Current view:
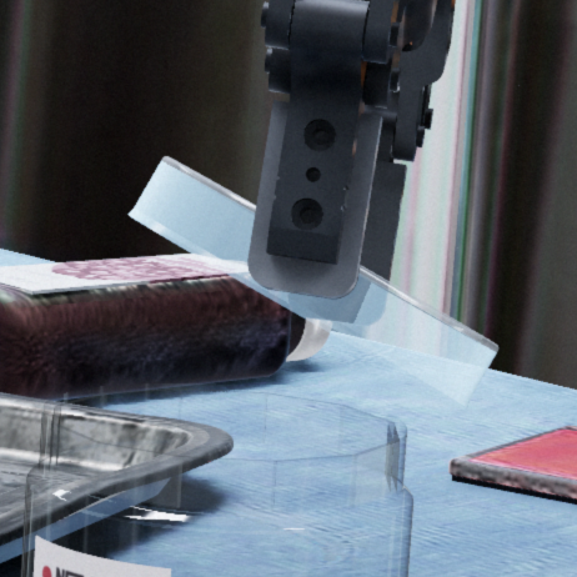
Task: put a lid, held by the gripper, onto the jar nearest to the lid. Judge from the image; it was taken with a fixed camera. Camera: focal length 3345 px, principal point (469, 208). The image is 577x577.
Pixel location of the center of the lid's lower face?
(297, 311)
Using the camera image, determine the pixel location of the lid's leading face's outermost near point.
(310, 322)
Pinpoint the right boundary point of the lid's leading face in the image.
(466, 407)
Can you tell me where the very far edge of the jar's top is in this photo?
(230, 390)
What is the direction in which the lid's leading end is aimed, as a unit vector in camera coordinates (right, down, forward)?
[-0.50, 0.87, -0.04]
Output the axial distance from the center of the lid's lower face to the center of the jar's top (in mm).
25.3 mm
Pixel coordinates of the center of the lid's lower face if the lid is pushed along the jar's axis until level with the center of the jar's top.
(290, 427)
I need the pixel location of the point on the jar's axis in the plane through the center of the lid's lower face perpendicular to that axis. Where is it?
(233, 306)
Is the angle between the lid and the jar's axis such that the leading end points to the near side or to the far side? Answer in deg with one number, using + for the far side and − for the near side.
-8
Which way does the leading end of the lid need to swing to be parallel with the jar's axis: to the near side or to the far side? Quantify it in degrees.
far side, 8°
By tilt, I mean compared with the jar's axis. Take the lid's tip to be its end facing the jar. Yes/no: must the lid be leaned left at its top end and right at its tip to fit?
yes
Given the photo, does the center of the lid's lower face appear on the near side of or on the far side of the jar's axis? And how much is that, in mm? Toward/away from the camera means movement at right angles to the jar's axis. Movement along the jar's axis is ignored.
near side, 1.3 mm
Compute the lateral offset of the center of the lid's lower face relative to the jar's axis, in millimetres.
13.9 mm
